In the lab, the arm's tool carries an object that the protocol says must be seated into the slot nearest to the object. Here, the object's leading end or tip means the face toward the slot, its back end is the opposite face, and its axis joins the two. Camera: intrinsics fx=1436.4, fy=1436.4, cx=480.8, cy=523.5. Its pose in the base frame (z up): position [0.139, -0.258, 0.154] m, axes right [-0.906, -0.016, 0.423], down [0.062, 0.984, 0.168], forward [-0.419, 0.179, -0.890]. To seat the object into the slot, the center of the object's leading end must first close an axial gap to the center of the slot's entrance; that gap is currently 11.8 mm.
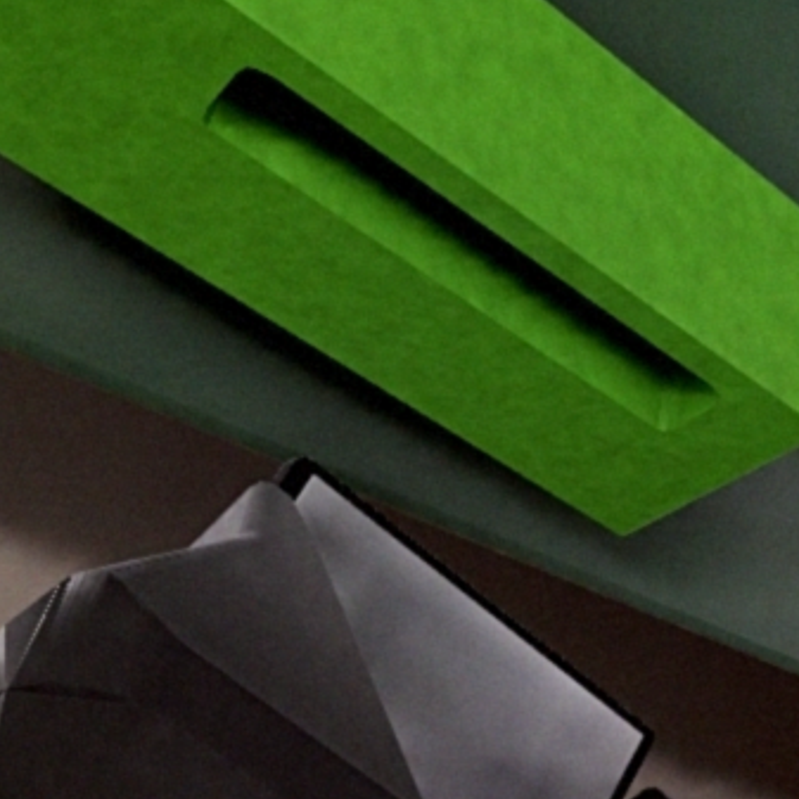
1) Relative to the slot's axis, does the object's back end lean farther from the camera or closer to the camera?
farther

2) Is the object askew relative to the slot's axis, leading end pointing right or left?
right

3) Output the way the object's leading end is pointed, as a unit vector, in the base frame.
[-0.64, -0.73, -0.25]

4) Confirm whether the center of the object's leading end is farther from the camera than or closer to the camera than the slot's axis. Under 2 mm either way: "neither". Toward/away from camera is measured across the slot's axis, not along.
farther

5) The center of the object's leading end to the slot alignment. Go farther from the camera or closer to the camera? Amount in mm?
37.0 mm closer

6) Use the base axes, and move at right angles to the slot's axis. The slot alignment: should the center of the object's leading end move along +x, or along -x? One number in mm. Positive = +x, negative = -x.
13.5

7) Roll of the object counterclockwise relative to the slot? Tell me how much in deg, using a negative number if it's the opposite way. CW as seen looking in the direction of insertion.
1
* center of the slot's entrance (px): x=481, y=268
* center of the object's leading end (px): x=481, y=601
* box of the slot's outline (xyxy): [196, 59, 729, 434]
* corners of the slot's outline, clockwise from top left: x=248, y=59, x=729, y=398, x=665, y=434, x=196, y=120
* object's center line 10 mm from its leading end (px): x=434, y=679
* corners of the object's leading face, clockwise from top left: x=285, y=457, x=306, y=449, x=661, y=733, x=632, y=732
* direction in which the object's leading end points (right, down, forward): [0.49, -0.80, 0.36]
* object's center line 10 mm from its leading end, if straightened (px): x=464, y=684
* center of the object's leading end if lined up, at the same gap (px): x=456, y=369
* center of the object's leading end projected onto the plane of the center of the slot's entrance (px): x=499, y=510
